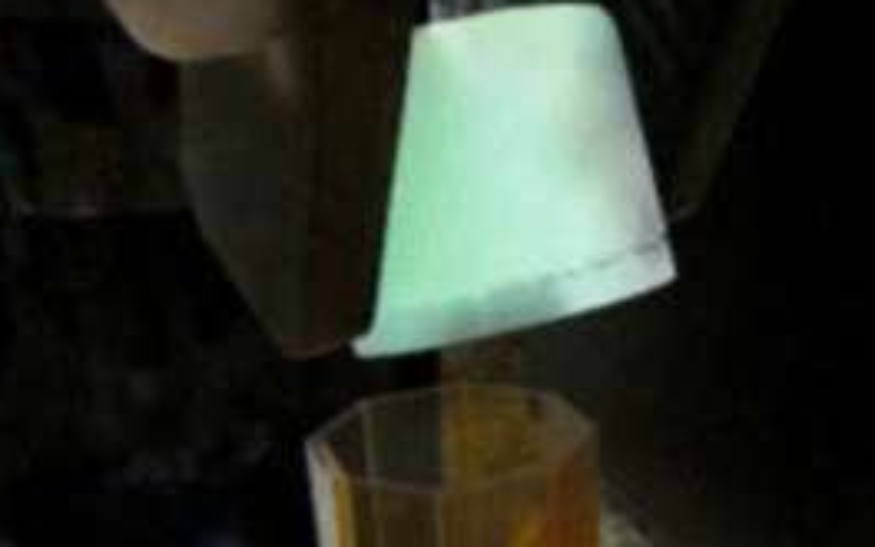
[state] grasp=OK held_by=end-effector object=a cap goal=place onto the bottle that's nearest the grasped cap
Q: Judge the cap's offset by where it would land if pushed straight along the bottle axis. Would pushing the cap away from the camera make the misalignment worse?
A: Yes
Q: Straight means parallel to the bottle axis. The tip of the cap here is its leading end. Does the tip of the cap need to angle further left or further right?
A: Further left
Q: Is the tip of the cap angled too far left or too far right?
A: Too far right
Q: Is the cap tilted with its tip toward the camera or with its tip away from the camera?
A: It's tilted 12° with its tip toward the camera.
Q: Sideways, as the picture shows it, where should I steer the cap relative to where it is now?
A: Further left
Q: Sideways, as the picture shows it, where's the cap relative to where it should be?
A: Too far right
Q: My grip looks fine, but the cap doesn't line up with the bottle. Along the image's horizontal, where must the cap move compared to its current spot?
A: To the left of it.
